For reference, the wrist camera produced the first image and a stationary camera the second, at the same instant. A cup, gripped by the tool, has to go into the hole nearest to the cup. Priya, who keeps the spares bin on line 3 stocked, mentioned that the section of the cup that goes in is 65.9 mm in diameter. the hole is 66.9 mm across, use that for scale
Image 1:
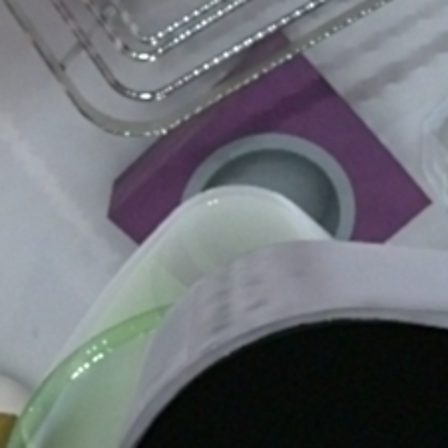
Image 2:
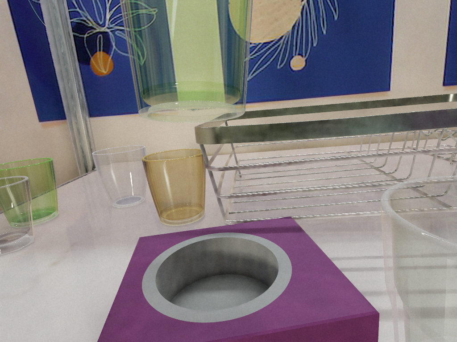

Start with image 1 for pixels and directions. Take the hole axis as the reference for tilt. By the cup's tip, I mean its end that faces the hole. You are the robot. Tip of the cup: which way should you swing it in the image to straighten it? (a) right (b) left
b
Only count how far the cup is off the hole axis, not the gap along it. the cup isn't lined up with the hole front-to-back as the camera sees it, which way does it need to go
back, away from the camera
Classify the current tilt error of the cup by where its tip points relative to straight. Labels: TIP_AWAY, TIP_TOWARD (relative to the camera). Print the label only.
TIP_AWAY
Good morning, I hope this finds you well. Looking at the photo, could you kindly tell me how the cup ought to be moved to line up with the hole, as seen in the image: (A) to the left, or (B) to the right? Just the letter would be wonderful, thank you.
B
